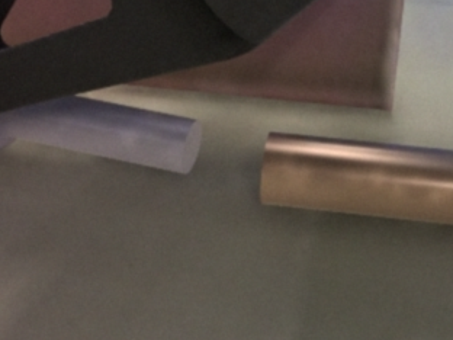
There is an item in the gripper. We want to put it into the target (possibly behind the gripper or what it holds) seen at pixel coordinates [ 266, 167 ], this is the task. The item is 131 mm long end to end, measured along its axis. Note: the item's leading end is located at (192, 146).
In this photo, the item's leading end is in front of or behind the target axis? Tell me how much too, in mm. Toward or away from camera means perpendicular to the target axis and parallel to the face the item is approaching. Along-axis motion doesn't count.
Hard to tell from this view: probably between 7 mm in front and 3 mm behind. I'd look again from closer, or from another side.
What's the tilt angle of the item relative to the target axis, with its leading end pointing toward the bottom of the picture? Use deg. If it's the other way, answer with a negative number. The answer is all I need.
+5
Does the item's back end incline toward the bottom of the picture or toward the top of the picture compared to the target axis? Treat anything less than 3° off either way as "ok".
up
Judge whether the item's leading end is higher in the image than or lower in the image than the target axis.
higher
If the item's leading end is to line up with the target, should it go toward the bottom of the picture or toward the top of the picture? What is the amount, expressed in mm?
down, 2 mm
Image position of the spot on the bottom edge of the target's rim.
(263, 198)
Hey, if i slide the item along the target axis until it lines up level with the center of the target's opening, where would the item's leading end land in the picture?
(266, 154)
